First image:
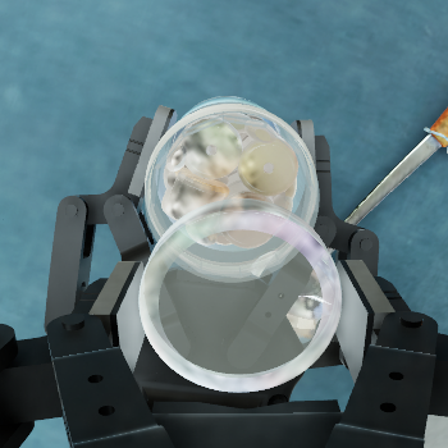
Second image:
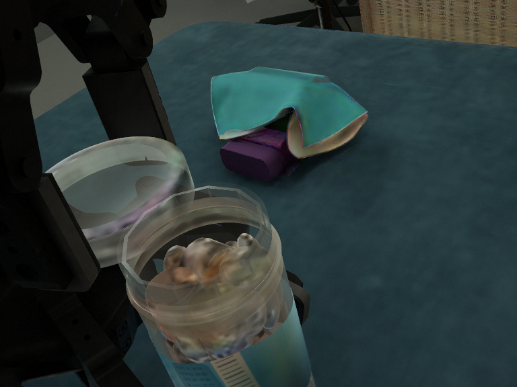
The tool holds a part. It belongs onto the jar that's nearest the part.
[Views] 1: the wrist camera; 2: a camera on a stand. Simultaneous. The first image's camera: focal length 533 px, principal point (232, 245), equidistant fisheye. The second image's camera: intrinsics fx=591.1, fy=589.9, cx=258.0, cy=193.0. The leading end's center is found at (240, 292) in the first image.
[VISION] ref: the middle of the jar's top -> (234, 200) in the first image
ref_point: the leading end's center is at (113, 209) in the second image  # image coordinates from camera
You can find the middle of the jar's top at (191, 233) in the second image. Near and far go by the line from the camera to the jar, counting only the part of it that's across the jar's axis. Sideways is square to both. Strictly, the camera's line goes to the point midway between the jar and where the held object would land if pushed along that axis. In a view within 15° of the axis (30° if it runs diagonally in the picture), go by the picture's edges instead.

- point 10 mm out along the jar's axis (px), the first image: (235, 209)
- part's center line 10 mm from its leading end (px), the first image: (241, 307)
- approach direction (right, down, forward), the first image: [-0.02, -0.33, 0.95]
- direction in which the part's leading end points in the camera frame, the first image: [-0.01, -0.32, 0.95]
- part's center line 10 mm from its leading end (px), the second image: (102, 185)
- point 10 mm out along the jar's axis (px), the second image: (182, 210)
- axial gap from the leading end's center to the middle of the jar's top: 11.7 mm
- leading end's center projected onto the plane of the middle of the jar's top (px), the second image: (125, 235)
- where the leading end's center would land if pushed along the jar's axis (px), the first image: (239, 277)

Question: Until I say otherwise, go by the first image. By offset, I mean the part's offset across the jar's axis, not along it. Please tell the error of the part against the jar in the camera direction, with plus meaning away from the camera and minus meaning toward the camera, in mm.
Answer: +24.3 mm

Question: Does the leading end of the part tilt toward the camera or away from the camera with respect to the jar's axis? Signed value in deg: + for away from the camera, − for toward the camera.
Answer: 0
